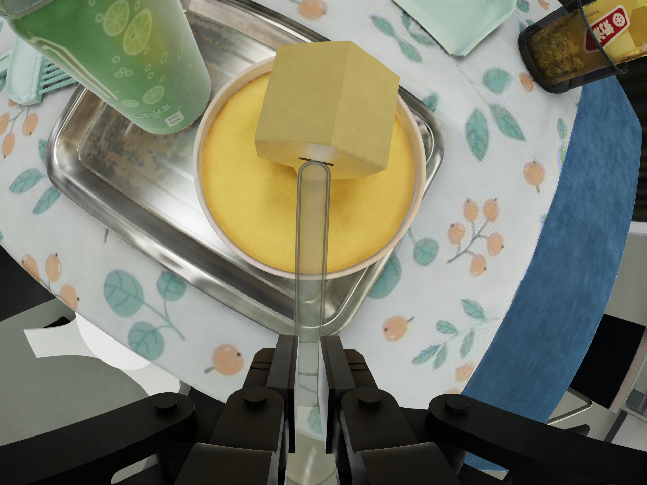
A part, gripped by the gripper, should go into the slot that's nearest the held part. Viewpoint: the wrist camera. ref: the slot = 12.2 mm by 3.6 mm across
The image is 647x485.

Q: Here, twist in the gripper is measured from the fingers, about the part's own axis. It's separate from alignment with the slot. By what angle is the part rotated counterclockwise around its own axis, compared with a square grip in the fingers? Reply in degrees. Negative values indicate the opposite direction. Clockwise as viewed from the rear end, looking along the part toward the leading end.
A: 6
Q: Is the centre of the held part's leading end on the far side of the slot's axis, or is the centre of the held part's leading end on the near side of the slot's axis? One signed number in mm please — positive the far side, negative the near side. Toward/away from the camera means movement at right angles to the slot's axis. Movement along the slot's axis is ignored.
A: -2.5
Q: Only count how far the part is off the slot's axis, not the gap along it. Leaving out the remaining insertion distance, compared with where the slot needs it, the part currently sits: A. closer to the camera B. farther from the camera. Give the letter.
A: A
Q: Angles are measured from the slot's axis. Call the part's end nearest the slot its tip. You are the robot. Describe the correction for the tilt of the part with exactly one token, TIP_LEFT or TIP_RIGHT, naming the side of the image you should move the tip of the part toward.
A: TIP_RIGHT
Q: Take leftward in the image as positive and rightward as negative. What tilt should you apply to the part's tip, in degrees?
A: -8°
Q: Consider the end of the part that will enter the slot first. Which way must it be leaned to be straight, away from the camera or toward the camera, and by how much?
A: Toward the camera, 2°
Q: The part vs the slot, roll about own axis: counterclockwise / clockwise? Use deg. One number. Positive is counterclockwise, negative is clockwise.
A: 13
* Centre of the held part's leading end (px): (314, 160)
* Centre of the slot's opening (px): (316, 161)
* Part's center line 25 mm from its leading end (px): (311, 236)
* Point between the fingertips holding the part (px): (308, 369)
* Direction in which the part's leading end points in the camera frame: [0.03, -1.00, -0.03]
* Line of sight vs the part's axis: 76 degrees
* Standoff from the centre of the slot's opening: 0.3 mm
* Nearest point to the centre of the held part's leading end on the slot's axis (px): (316, 162)
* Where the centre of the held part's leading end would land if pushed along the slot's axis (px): (314, 159)
